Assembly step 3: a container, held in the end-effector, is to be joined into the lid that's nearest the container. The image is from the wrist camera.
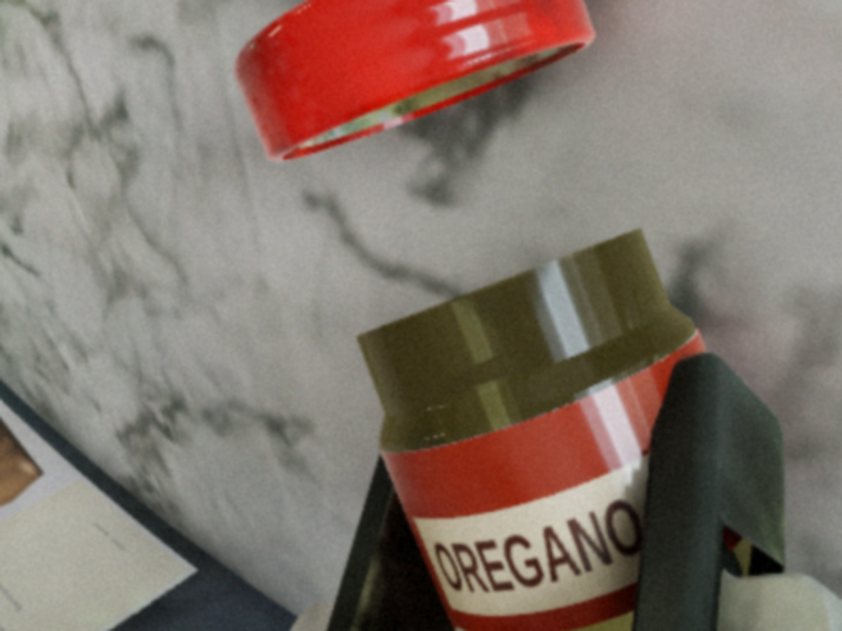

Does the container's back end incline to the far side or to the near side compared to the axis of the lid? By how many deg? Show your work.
Leading end at (498, 282)
30 mm back along its center line: (577, 489)
If it were straight, that would be at (571, 476)
The difference has a component of 17.8 px to the near side
At about 3.09 px/mm, that's 17.8 / 3.09 = 5.8 mm
Its back end leans asin(5.8 / 30) = 11° that way, so its leading end points to the far side
So: near side, 11 degrees
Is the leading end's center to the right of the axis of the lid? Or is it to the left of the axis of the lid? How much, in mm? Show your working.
Leading end at (498, 282), lid at (433, 101)
Gap along the axis ≈ 25.1 mm
Pushed straight in, it lands at (430, 104)
Its miss has a component of 3.6 px left
Scale that way ≈ 7.81 px/mm
Offset = 3.6 / 7.81 = 0.5 mm
So: left, 0.5 mm
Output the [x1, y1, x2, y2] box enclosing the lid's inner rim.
[283, 41, 584, 158]
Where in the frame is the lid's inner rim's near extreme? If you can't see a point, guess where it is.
(428, 86)
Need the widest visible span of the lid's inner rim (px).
322 px
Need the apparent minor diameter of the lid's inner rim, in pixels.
25 px
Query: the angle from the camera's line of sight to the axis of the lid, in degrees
86 degrees
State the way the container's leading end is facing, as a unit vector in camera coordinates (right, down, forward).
[-0.35, -0.93, 0.13]
